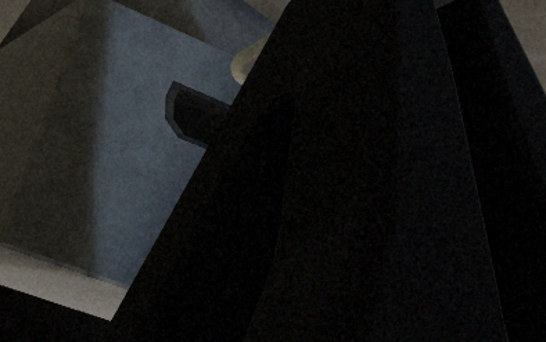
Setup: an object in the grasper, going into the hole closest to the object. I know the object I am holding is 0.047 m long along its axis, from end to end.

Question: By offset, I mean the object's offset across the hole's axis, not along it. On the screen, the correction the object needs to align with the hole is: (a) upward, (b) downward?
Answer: (b) downward
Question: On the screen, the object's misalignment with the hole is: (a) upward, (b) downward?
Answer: (a) upward
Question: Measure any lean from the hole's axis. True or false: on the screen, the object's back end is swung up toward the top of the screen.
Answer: True
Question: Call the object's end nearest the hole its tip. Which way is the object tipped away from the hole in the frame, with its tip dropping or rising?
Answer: dropping
